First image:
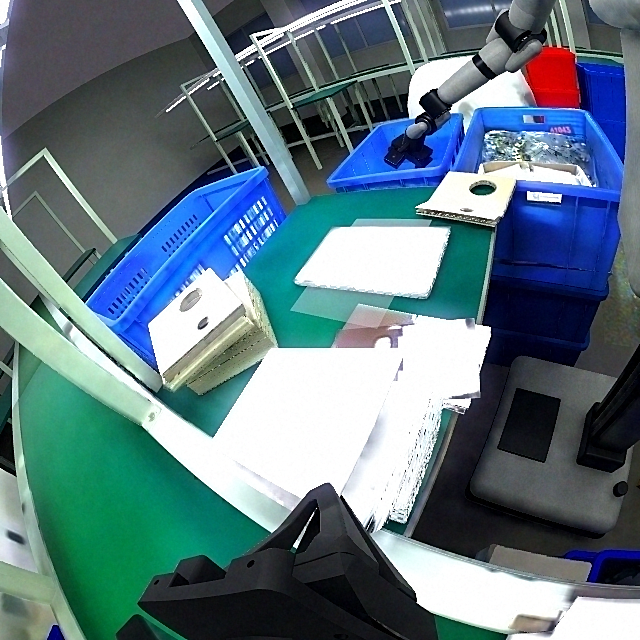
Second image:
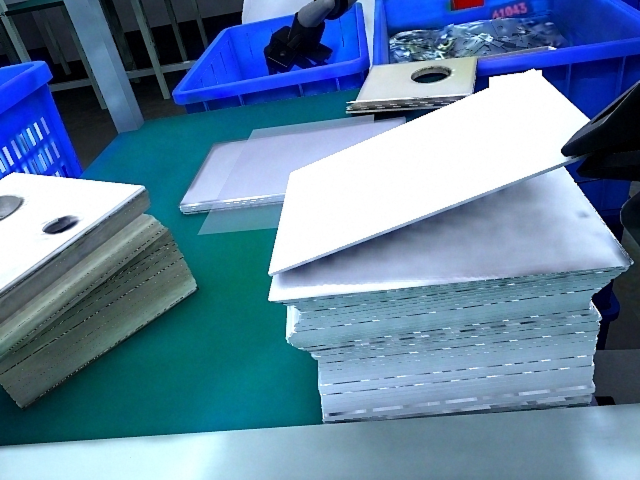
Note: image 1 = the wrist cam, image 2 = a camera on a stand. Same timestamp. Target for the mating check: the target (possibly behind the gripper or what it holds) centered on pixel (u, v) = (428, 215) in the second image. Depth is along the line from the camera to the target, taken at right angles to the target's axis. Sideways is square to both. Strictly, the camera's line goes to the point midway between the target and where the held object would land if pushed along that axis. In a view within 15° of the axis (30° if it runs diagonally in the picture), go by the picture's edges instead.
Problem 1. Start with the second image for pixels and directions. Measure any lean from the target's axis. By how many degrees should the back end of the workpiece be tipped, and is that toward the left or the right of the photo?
15.8°, toward the right.

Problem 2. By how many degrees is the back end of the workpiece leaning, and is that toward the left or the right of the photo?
15.8°, toward the left.

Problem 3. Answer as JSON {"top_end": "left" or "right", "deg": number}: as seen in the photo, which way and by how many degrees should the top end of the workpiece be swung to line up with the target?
{"top_end": "right", "deg": 15.8}

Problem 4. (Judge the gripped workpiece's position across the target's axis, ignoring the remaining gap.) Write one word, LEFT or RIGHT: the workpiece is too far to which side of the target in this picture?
LEFT

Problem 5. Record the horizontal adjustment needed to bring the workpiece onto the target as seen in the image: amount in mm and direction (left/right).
4.4 mm right

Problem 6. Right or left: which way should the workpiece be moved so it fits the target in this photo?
right

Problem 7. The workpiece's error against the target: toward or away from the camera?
Away

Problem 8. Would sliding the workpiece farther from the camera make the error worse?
Yes

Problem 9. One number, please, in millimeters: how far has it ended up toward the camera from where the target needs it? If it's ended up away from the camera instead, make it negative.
-12.3 mm
